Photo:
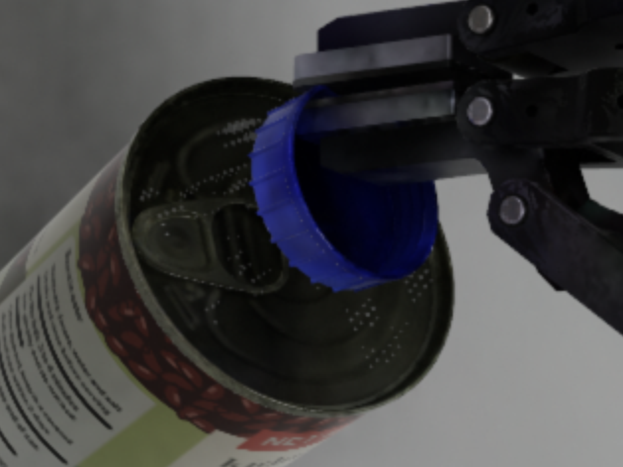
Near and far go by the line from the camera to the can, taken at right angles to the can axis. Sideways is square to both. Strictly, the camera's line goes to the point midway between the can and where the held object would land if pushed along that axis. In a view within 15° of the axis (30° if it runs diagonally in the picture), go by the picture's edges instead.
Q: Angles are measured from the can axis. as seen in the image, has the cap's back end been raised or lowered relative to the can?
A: it's been lowered.
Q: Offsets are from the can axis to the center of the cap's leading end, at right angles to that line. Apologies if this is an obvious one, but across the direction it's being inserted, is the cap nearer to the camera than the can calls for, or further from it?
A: nearer
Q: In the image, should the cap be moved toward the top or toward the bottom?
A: Bottom
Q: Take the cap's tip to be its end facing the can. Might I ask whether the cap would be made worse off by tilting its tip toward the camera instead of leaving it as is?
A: Yes
